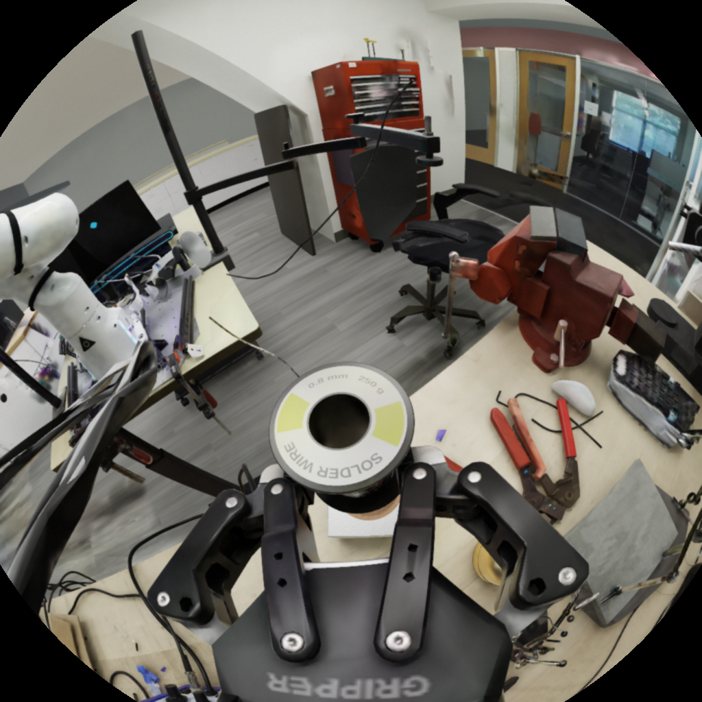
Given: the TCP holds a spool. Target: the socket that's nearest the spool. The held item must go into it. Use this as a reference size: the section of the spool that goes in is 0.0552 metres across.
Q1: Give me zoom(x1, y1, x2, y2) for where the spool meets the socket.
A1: zoom(190, 280, 440, 530)
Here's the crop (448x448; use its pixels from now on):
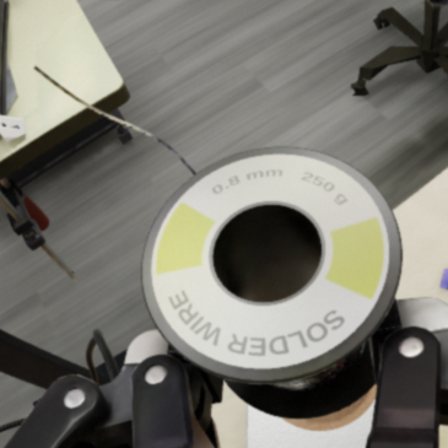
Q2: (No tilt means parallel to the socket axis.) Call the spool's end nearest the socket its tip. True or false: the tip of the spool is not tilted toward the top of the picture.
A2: True
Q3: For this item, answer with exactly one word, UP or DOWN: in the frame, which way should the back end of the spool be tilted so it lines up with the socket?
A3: DOWN
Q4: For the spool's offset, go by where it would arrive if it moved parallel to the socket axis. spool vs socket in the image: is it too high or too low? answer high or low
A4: low
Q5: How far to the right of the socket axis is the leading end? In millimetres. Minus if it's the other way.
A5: 6.0
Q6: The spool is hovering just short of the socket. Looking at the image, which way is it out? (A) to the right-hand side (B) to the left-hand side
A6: A
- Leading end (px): (301, 330)
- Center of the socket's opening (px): (320, 372)
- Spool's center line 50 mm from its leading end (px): (274, 261)
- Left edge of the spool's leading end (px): (212, 332)
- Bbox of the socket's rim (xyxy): [267, 322, 373, 422]
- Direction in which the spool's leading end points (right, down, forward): [0.14, 0.64, 0.76]
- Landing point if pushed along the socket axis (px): (332, 393)
